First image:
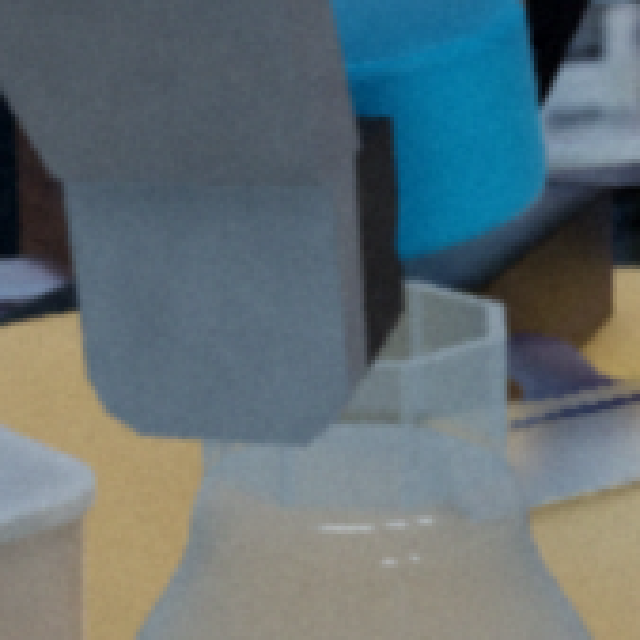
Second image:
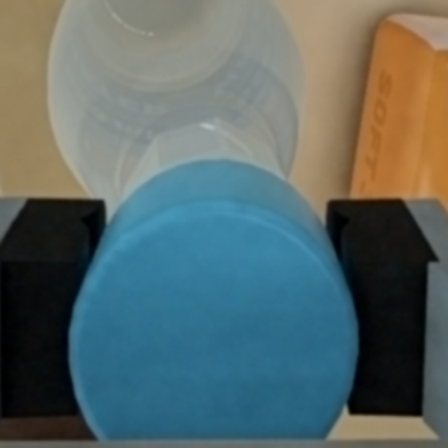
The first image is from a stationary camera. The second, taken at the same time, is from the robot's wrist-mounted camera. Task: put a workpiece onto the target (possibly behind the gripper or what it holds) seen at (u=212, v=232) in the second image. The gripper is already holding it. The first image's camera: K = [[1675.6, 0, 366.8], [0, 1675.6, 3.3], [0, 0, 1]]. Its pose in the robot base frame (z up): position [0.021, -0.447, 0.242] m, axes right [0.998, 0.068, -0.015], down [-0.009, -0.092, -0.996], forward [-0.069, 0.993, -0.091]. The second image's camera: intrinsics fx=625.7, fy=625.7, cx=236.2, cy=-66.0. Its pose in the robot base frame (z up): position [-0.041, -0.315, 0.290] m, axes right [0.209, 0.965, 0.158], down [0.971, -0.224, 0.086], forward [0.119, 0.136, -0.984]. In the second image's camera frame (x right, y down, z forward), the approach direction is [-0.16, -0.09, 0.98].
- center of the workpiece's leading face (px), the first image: (355, 208)
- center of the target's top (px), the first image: (356, 320)
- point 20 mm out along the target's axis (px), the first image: (352, 73)
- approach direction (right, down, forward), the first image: [0.02, 1.00, 0.09]
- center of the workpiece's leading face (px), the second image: (215, 276)
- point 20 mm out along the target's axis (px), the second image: (234, 332)
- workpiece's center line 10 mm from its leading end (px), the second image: (214, 323)
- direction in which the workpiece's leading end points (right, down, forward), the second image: [-0.03, 0.02, 1.00]
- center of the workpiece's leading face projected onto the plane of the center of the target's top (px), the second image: (207, 235)
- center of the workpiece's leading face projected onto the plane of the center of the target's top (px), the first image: (357, 323)
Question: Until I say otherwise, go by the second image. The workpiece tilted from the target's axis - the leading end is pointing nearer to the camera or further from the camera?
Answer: further
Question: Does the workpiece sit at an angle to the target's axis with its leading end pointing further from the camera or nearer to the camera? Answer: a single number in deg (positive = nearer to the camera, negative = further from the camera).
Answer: -7
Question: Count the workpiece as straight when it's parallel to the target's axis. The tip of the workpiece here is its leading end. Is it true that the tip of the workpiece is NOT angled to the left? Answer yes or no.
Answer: yes
